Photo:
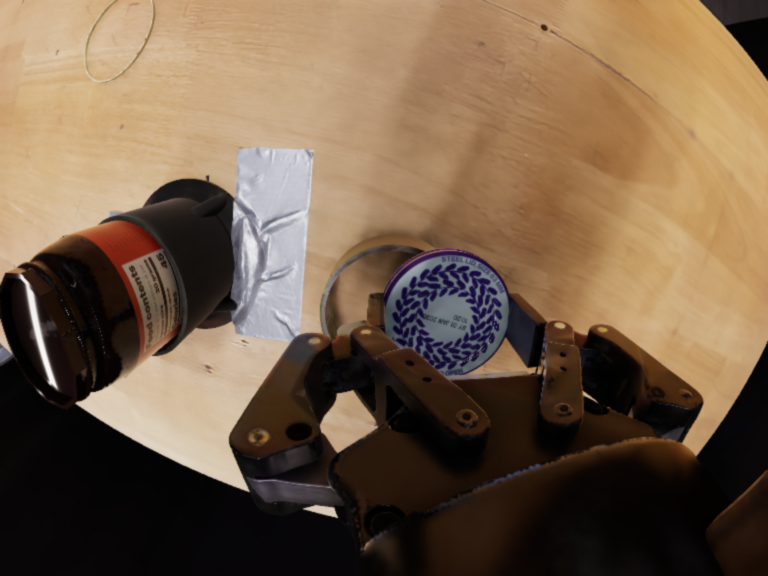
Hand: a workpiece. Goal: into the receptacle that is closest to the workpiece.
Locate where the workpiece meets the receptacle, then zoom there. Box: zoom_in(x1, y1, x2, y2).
zoom_in(210, 100, 610, 500)
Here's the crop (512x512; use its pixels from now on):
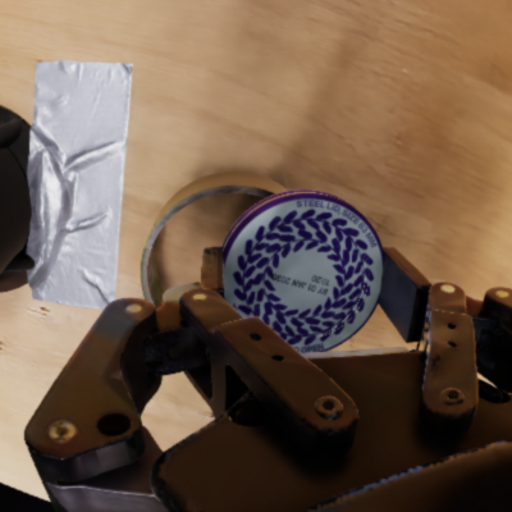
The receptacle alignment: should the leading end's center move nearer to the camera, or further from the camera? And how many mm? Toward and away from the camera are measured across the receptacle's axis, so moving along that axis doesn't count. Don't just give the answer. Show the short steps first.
Leading end at [300, 273], receptacle at [233, 279]
Gap along the axis ≈ 18.3 mm
Pushed straight in, it lands at [294, 256]
Its miss has a component of 11.8 px nearer to the camera
Scale that way ≈ 2.12 px/mm
Offset = 11.8 / 2.12 = 5.6 mm
Answer: 5.6 mm further
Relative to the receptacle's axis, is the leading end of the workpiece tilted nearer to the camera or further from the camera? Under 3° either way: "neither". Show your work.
Leading end at [300, 273]
10 mm back along its center line: [306, 281]
If it were straight, that would be at [304, 284]
The difference has a component of 1.9 px nearer to the camera
At about 2.43 px/mm, that's 1.9 / 2.43 = 0.8 mm
Its tail end leans asin(0.8 / 10) = 5° that way, so its leading end points further from the camera
Answer: further
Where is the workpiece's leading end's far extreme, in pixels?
[311, 346]
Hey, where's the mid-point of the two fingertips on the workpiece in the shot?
[298, 261]
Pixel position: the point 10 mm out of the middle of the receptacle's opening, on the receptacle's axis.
[233, 289]
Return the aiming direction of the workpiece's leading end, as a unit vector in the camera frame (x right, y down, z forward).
[-0.02, -0.24, 0.97]
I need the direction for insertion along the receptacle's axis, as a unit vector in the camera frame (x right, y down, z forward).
[0.02, -0.32, 0.95]
